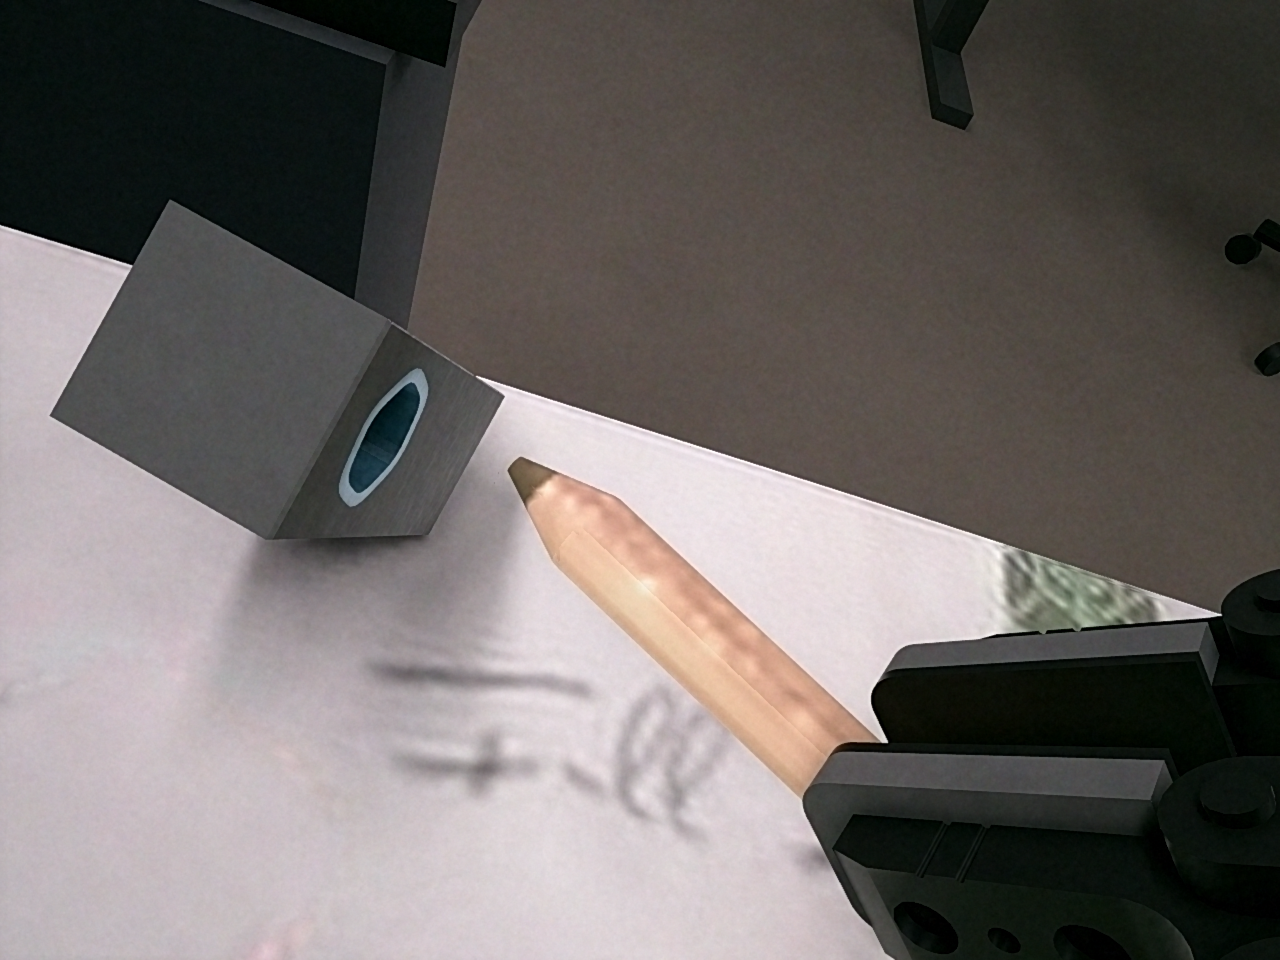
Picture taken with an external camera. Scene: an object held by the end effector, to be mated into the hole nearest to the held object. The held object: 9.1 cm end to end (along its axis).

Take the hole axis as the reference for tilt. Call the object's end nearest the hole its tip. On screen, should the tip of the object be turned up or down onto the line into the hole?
down

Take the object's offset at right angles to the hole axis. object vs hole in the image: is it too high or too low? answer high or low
high

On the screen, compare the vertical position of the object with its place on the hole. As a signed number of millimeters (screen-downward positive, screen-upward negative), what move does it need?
+5.3 mm

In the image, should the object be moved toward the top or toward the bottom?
Bottom

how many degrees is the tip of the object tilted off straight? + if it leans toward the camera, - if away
-3°

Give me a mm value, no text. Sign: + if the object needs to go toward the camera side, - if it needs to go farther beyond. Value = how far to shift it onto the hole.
-10.2

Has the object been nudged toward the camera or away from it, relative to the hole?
Toward it
